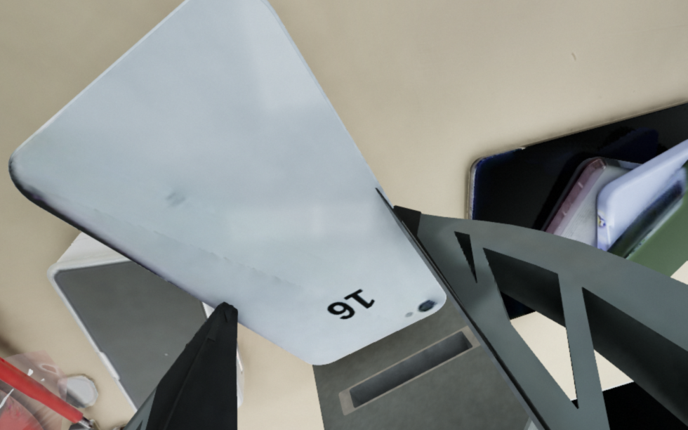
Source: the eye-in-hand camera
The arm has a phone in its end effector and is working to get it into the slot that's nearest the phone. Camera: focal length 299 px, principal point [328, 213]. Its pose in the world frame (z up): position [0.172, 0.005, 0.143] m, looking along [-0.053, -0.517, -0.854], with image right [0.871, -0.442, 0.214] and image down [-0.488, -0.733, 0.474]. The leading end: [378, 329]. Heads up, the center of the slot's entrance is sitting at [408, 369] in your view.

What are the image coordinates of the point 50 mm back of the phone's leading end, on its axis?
[307, 263]
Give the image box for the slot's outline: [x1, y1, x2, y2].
[348, 330, 473, 408]
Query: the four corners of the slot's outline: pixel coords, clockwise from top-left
[348, 389], [461, 330], [473, 346], [354, 408]
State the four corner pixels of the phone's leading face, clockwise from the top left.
[322, 347], [432, 292], [442, 309], [325, 366]
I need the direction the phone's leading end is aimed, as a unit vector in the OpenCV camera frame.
[0.51, 0.62, 0.59]
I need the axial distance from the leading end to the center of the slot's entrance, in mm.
36.1 mm
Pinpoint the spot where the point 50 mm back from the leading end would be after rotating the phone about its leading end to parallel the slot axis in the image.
[320, 243]
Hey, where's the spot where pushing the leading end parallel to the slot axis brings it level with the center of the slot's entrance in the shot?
[406, 372]
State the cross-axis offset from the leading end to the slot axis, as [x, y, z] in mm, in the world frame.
[1.4, 0.0, -0.8]
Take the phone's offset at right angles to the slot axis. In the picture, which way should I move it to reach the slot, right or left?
right
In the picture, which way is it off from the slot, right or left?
left
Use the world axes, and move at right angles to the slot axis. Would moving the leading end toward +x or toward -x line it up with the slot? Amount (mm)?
+x, 1.4 mm
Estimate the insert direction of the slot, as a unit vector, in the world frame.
[0.00, -1.00, 0.00]
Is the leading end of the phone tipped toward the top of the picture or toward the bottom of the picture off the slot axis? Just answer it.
Up
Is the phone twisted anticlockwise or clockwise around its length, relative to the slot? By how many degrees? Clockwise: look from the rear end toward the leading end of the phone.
Clockwise, 6.1 degrees
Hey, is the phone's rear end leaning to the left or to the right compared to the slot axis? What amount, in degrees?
Left, 4.9 degrees
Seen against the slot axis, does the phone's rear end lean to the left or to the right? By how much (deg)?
Left, 4.9 degrees
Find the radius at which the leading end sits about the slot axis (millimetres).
1.7 mm
